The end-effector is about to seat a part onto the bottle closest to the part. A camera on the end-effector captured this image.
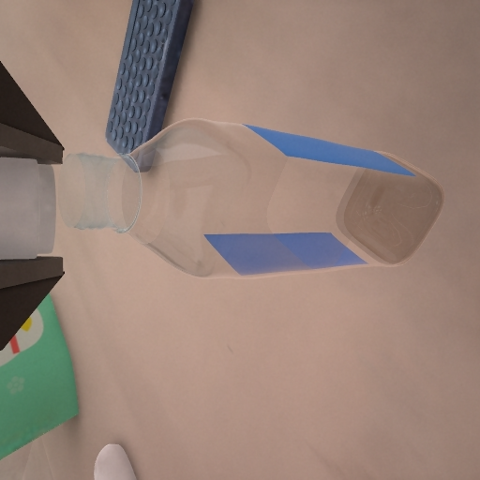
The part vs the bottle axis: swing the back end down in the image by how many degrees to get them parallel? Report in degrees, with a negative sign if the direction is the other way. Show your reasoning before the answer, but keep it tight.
Leading end at [51, 209]
10 mm back along its center line: [17, 208]
If it were straight, that would be at [18, 208]
The difference has a component of 0.0 px down in the image
At about 3.16 px/mm, that's 0.0 / 3.16 = 0.0 mm
Its back end leans asin(0.0 / 10) = 0° that way
Final answer: 0
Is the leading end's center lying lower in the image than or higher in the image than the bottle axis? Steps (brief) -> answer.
Leading end at [51, 209], bottle at [76, 191]
Gap along the axis ≈ 8.6 mm
Pushed straight on, it lands at [77, 210]
Its miss has a component of 19.1 px down in the image
Scale that way ≈ 2.94 px/mm
Offset = 19.1 / 2.94 = 6.5 mm
Final answer: lower
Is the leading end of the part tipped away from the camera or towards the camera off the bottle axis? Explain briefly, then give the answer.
If it were straight, the part would be seen about 72° from end-on
It's seen about 84° from end-on
Its back end leans 84 - 72 = 12° away from the camera, so its leading end points towards the camera
Final answer: towards
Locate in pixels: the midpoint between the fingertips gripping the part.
[24, 210]
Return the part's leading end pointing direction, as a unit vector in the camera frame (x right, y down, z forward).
[0.88, 0.00, 0.47]
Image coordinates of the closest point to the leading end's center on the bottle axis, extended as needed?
[51, 189]
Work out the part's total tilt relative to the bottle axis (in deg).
13°
